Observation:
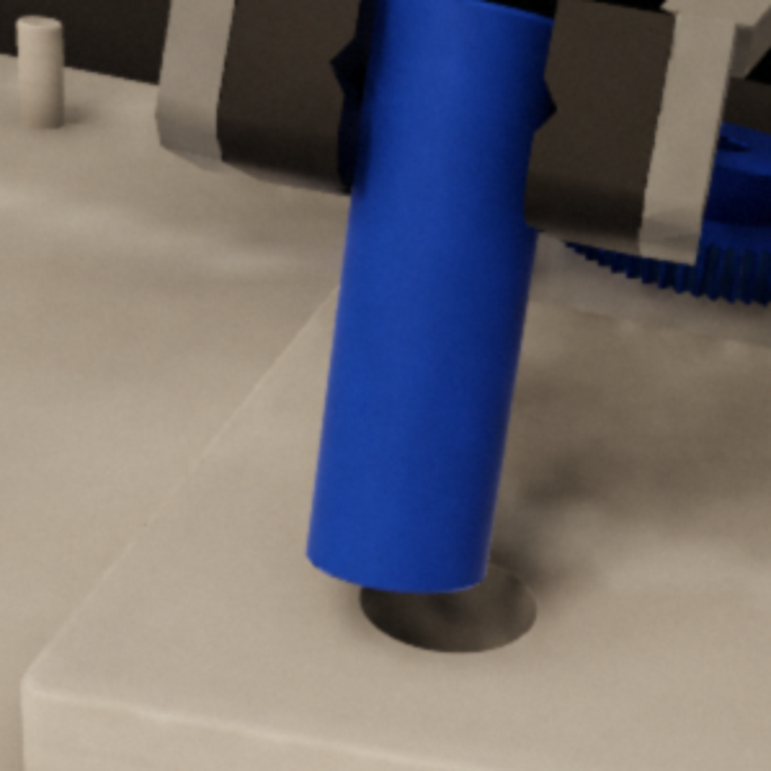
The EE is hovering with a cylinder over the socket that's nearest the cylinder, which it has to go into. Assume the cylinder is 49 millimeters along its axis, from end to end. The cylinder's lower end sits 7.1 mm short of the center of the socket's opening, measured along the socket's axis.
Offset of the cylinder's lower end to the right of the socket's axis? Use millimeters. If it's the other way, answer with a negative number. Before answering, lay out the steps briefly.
Leading end at [396, 567], socket at [449, 600]
Gap along the axis ≈ 7.1 mm
Pushed straight in, it lands at [390, 632]
Its miss has a component of 56.0 px to the left
Scale that way ≈ 10.73 px/mm
Offset = 56.0 / 10.73 = 5.2 mm
=> -5.2
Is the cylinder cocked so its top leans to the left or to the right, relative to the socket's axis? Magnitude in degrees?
2 deg right
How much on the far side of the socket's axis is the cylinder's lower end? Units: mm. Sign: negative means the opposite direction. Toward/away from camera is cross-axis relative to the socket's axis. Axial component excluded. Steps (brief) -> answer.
Leading end at [396, 567], socket at [449, 600]
Gap along the axis ≈ 7.1 mm
Pushed straight in, it lands at [390, 632]
Its miss has a component of 36.6 px nearer to the camera
Scale that way ≈ 5.94 px/mm
Offset = 36.6 / 5.94 = 6.2 mm
=> -6.2
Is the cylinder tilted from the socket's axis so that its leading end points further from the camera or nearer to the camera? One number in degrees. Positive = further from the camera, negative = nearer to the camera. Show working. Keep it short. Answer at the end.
If it were straight, the cylinder would be seen about 58° from end-on
It's seen about 74° from end-on
Its top leans 74 - 58 = 16° further from the camera, so its leading end points nearer to the camera
=> -16
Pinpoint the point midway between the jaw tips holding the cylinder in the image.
[439, 225]
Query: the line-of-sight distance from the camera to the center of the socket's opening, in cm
14.7 cm
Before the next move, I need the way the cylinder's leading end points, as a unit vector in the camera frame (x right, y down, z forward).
[-0.18, 0.96, 0.20]
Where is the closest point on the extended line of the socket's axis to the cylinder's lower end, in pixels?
[457, 538]
